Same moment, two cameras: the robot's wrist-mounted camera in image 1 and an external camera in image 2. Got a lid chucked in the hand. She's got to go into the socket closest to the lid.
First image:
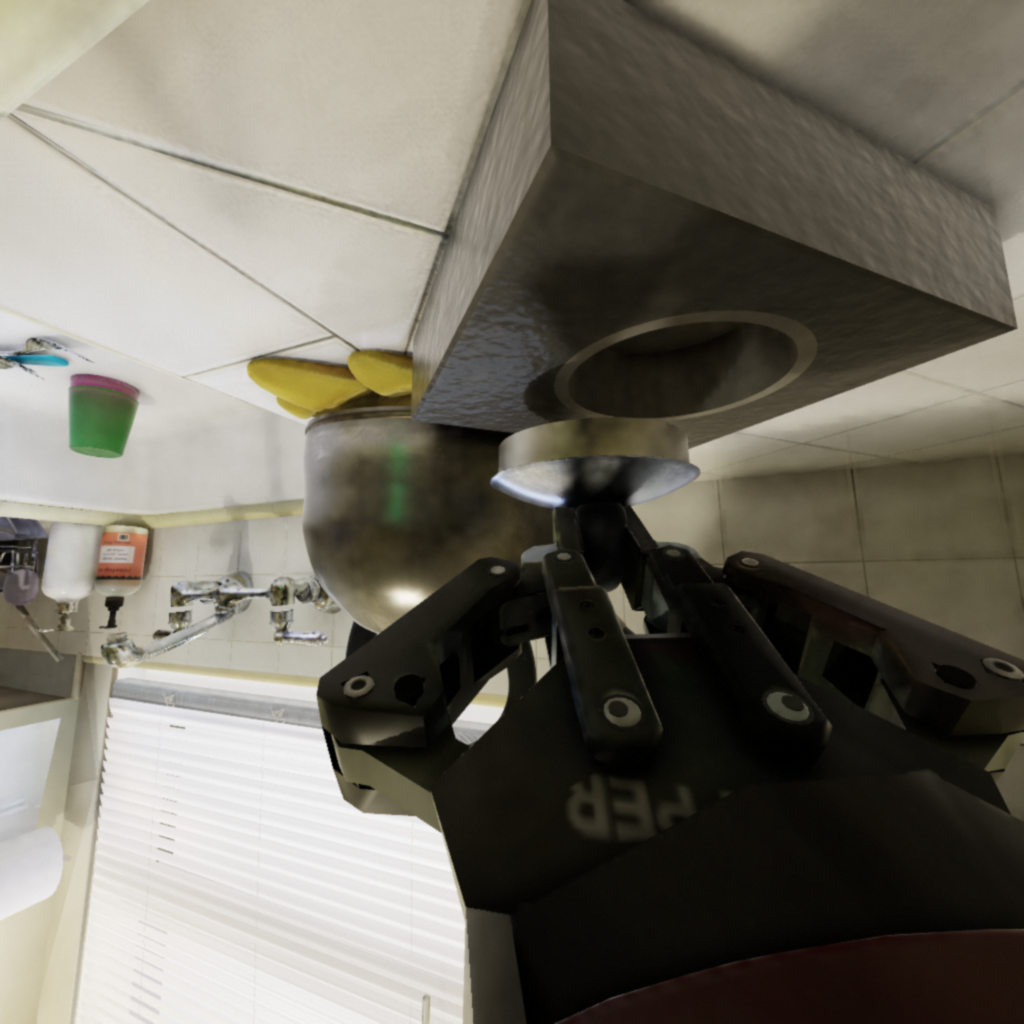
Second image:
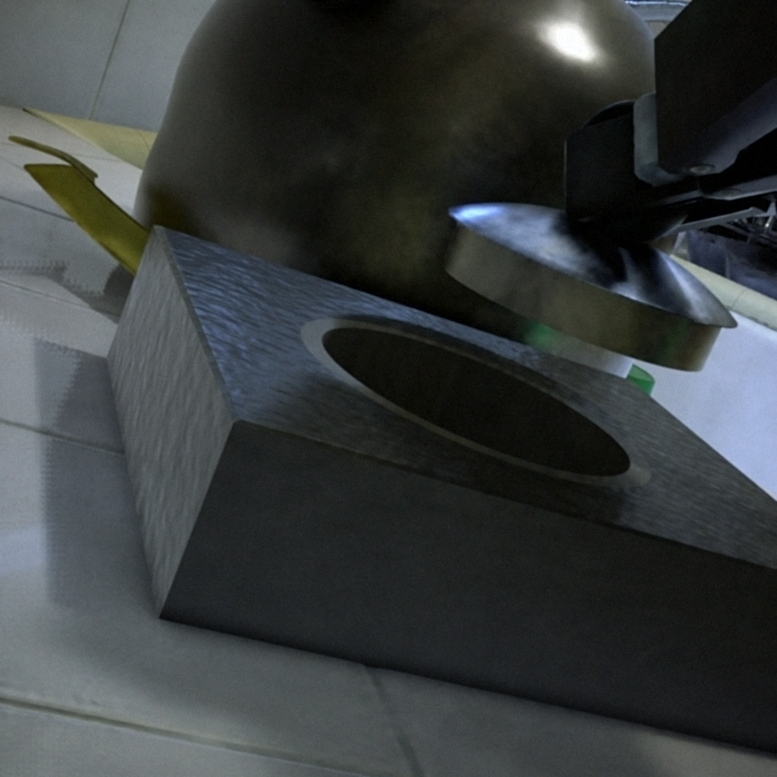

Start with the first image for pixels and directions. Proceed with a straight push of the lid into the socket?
No. Move the lid 30.7 mm right and 0.9 mm towards the camera. Then push it straight in.
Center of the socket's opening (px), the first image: (673, 381)
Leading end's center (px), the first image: (589, 448)
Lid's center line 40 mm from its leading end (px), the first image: (593, 555)
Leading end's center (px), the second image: (571, 313)
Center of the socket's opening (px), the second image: (476, 397)
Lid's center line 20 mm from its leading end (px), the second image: (603, 237)
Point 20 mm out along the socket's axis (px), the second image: (510, 317)
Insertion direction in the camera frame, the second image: [-0.37, 0.90, 0.24]
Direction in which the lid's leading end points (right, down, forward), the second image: [-0.35, 0.91, 0.23]
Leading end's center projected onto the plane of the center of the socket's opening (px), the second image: (536, 395)
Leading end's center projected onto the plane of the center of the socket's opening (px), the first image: (588, 391)
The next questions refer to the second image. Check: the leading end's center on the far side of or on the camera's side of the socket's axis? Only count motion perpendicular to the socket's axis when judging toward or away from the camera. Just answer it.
Far side
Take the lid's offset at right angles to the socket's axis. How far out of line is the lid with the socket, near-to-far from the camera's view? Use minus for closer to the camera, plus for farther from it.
+28.0 mm
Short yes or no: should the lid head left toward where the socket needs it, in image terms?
Yes
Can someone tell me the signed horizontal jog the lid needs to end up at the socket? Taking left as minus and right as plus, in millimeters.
-12.7 mm
